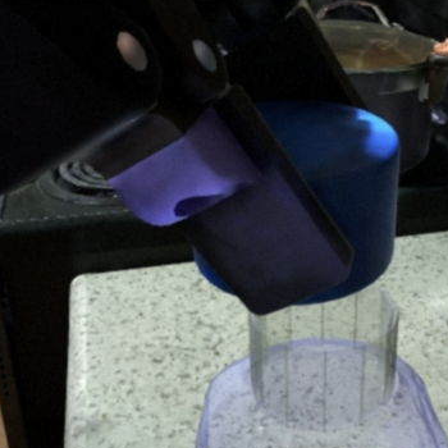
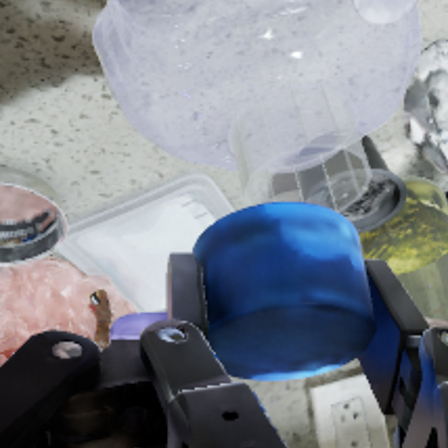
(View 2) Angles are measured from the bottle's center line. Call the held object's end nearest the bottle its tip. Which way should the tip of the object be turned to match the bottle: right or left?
Left
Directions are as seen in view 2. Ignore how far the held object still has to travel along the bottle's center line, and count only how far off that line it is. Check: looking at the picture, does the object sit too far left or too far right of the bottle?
Too far left
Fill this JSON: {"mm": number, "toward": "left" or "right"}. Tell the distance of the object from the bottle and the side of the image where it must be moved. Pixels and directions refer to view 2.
{"mm": 12.2, "toward": "right"}
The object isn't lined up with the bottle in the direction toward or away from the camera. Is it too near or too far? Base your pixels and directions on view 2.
Too near
